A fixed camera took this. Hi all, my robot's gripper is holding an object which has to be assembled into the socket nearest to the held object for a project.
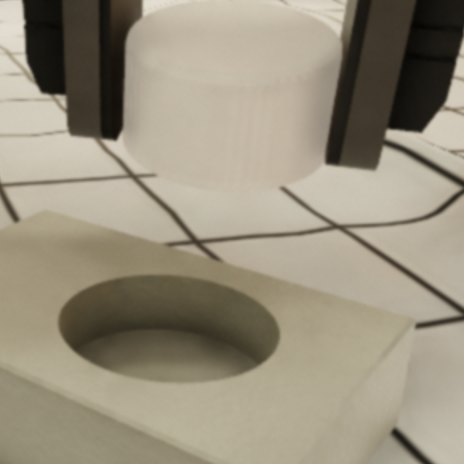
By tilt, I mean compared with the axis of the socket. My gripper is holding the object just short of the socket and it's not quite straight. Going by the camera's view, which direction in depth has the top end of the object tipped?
Toward the camera
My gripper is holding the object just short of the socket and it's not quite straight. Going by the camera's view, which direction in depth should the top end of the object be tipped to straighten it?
Away from the camera
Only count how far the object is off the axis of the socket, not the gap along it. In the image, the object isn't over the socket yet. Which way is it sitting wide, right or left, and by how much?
Right, 7 mm
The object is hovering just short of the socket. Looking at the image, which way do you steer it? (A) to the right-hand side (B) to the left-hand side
B
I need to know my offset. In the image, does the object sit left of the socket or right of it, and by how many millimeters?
Right of it, 7 mm
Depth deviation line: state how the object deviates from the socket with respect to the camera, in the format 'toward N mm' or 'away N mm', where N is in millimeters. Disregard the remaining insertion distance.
away 17 mm
